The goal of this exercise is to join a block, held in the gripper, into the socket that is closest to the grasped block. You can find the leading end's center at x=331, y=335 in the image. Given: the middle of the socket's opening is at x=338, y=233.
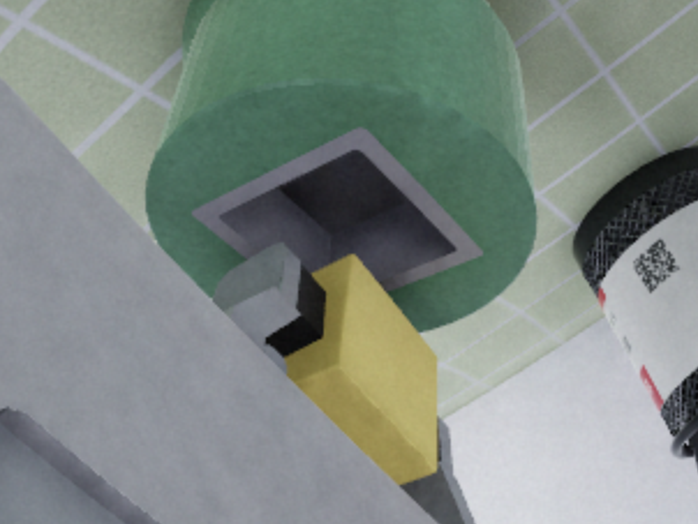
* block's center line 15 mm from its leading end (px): x=323, y=383
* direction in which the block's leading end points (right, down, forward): [0.13, -0.56, 0.82]
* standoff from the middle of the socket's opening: 0.0086 m
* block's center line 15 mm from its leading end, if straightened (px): x=325, y=395
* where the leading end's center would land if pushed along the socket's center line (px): x=335, y=304
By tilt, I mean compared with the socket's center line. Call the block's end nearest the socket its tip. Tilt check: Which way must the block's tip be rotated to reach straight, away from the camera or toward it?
The tip must be rotated 14° toward the camera.
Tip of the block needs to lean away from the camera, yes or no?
No
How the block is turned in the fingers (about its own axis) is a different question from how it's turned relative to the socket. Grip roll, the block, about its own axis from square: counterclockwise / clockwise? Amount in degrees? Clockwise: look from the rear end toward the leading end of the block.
1 deg clockwise
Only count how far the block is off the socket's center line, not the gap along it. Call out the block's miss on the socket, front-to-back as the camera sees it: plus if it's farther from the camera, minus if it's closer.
+24.7 mm
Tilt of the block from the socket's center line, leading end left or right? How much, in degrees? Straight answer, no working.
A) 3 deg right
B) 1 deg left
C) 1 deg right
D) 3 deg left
A
